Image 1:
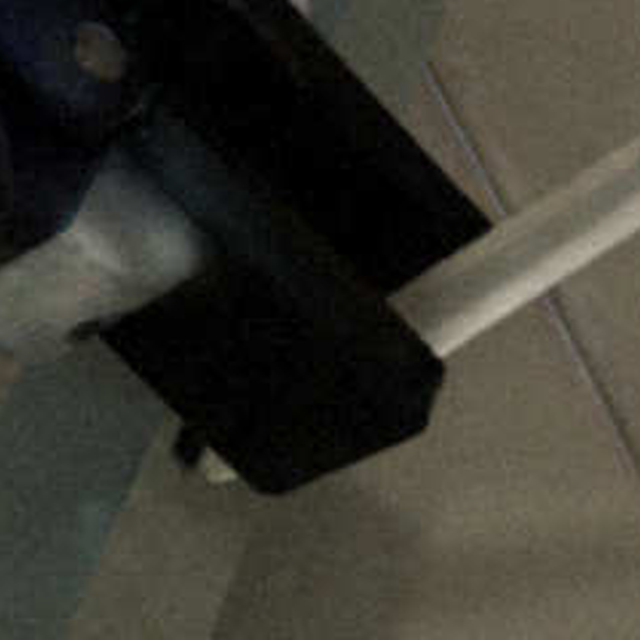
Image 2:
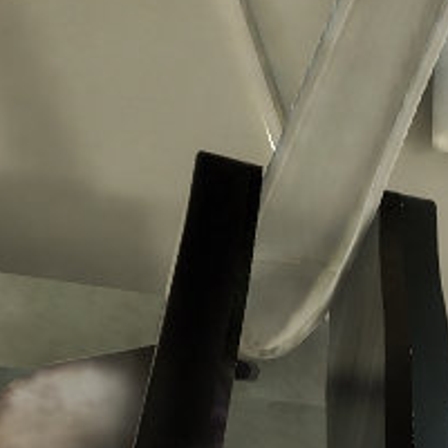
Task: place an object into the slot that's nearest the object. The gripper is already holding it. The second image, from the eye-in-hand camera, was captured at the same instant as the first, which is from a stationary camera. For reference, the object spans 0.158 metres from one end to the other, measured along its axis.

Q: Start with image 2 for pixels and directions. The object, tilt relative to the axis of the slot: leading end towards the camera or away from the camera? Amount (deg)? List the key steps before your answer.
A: If it were straight, the object would be seen about 43° from end-on
It's seen about 29° from end-on
Its tail end leans 43 - 29 = 14° towards the camera, so its leading end points away from the camera
=> away, 14°
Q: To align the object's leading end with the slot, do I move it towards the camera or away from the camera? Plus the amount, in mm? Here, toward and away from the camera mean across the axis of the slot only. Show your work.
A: Image 2: leading end at [259, 353], slot at [194, 362]
Image 1: leading end at [205, 463], slot at [205, 411]
Let g be the gap along the axis, d the offset away from image 2's camera, and s the offset to the right in image 2
s ≈ 7.9 mm
In image 2 it looks 2.8 mm out along the axis: 0.67 g + 0.74 d - 0.03 s = 2.8
In image 1 it looks 4.9 mm across the axis (down is positive): 0.9 d + 0.44 s = 4.9
Solving: g = 2.8 mm, d = 1.6 mm
=> towards, 1.6 mm
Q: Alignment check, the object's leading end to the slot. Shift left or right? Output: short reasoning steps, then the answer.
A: Leading end at [259, 353], slot at [194, 362]
Gap along the axis ≈ 2.7 mm
Pushed straight in, it lands at [254, 367]
Its miss has a component of 59.4 px right
Scale that way ≈ 7.55 px/mm
Offset = 59.4 / 7.55 = 7.9 mm
=> left
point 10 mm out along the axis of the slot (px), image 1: [279, 387]
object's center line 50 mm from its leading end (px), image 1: [555, 230]
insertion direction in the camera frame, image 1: [-0.72, 0.33, 0.61]
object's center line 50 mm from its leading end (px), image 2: [358, 104]
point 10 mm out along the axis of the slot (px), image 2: [207, 309]
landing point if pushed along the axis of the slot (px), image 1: [185, 469]
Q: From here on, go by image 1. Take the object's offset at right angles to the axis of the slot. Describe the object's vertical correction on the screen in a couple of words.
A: Move it up
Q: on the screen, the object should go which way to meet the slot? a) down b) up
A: b
